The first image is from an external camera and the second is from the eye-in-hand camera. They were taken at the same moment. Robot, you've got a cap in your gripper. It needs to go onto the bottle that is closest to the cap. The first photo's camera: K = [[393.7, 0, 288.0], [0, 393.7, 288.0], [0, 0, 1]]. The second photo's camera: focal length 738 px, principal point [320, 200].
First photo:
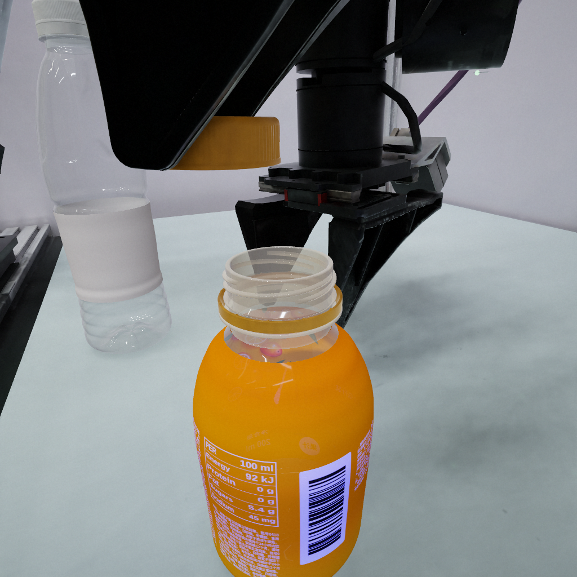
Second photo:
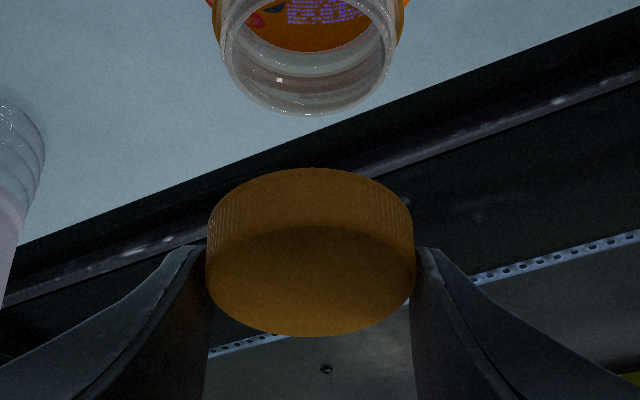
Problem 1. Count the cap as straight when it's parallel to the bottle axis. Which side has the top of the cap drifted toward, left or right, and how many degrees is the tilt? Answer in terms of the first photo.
Right, 1.7°
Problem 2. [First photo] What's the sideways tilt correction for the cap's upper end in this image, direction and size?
Left, 1.7°
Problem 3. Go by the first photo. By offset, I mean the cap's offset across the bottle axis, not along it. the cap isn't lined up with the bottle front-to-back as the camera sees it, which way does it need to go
forward, toward the camera
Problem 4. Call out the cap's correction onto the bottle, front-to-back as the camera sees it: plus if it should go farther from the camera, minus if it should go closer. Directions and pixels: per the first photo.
-3.8 mm
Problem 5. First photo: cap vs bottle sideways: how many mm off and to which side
18.3 mm, left
